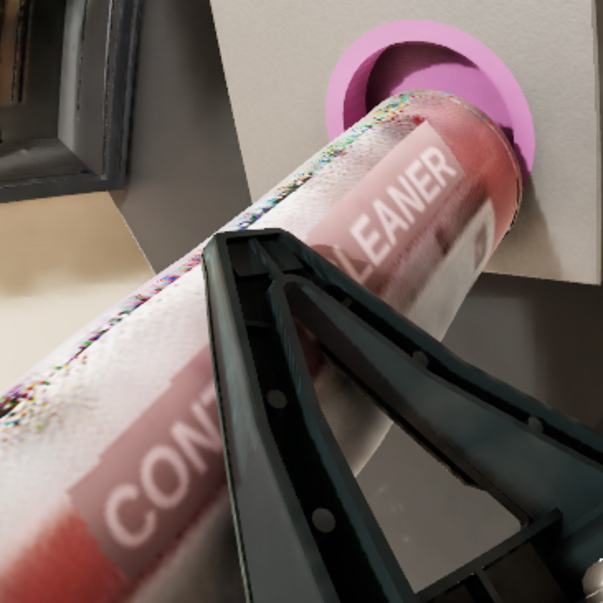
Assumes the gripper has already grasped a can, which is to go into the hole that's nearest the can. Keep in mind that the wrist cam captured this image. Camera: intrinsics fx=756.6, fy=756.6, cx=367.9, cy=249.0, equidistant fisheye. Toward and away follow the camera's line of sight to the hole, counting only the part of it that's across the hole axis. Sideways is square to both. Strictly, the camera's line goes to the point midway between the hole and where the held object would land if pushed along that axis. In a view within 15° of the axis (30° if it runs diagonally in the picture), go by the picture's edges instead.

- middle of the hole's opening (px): (424, 132)
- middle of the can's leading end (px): (436, 175)
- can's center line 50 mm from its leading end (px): (346, 271)
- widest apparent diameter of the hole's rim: 187 px
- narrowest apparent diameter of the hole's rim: 158 px
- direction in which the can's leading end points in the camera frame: [0.44, -0.47, 0.76]
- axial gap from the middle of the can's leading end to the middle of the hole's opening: 3 mm
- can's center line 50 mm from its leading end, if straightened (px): (346, 271)
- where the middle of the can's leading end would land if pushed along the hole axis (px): (441, 170)
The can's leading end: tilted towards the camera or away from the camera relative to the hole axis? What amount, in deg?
0°
